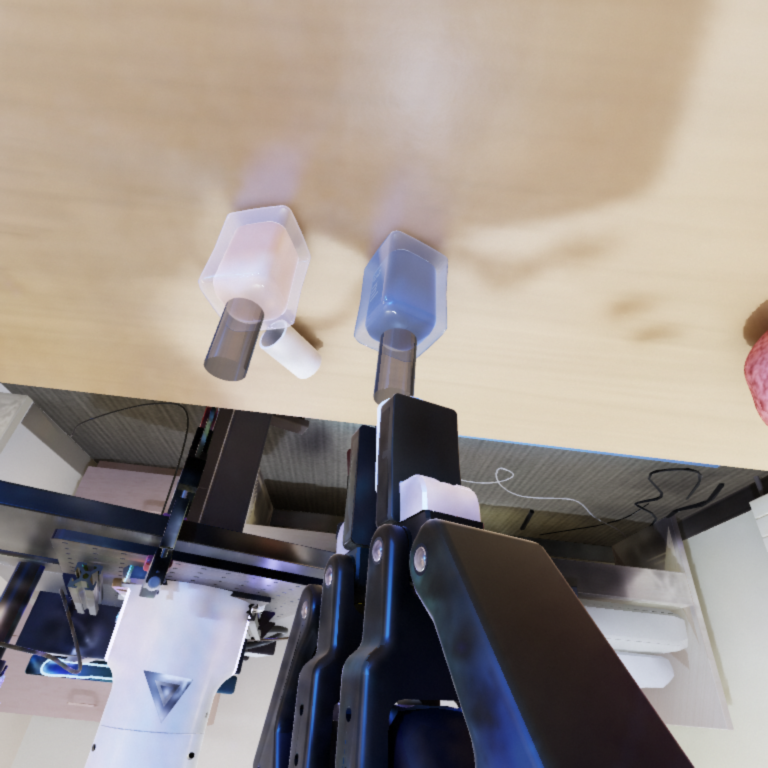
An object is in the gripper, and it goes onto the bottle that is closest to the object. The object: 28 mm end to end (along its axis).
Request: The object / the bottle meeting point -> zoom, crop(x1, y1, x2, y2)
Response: crop(360, 360, 470, 470)
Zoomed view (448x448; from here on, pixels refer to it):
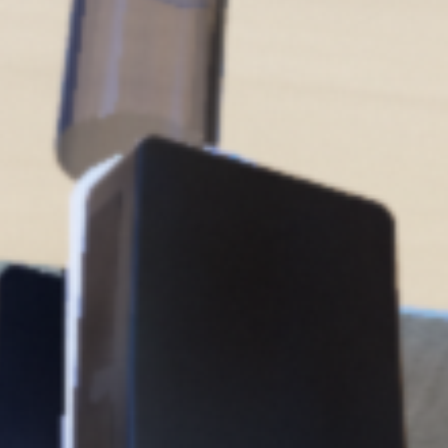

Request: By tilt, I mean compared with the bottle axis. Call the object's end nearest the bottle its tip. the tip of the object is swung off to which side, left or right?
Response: left

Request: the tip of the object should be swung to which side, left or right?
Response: right

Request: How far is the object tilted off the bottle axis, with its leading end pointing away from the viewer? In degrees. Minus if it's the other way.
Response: 0

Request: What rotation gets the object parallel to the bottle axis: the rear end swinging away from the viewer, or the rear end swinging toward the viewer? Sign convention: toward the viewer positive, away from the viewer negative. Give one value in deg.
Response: 0
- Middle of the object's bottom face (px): (179, 204)
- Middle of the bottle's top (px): (135, 158)
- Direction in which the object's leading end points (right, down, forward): [0.03, -0.82, 0.57]
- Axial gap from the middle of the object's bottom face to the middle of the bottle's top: 3.8 mm
